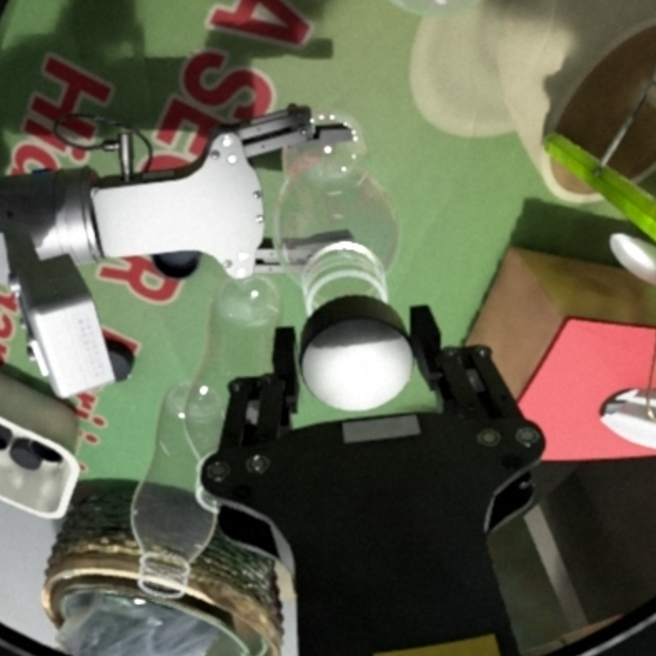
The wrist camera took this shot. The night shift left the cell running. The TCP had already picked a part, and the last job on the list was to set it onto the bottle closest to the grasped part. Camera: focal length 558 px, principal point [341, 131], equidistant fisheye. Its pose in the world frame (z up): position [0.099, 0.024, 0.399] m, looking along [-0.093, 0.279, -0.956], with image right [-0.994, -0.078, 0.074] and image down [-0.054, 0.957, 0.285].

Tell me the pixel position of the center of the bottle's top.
[347, 306]

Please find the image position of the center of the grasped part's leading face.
[353, 342]

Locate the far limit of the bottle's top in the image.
[352, 338]

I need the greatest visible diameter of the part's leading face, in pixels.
108

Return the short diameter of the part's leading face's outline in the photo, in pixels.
91

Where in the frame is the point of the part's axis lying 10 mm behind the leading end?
[355, 355]

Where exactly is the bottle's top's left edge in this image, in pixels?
[306, 312]

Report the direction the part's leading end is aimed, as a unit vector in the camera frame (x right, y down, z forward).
[-0.06, -0.14, 0.99]

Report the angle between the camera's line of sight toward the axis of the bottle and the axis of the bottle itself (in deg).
35

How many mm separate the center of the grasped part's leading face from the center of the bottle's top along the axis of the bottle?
21.4 mm

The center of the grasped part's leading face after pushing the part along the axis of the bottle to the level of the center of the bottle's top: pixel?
[348, 310]

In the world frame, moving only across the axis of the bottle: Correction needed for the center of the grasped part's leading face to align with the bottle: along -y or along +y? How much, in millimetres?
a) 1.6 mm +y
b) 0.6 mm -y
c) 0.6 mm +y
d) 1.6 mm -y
d

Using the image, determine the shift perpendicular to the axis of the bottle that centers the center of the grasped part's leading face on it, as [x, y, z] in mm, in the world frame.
[0.6, -1.6, 0.0]

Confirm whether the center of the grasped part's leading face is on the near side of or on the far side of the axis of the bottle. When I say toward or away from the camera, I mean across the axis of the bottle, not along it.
far side

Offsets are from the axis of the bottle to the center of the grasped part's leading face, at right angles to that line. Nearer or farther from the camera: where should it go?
nearer

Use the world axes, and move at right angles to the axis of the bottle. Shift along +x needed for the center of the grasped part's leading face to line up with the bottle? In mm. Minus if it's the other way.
0.6

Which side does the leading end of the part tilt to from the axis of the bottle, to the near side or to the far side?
far side

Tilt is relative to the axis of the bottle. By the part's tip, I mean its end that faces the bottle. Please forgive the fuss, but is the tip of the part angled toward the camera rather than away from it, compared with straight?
No

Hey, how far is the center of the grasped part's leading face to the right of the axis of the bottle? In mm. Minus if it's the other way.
0.3

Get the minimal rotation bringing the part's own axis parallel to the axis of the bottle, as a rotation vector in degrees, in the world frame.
[-8, -1, 0]

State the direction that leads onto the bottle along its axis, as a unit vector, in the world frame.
[0.00, 0.00, -1.00]
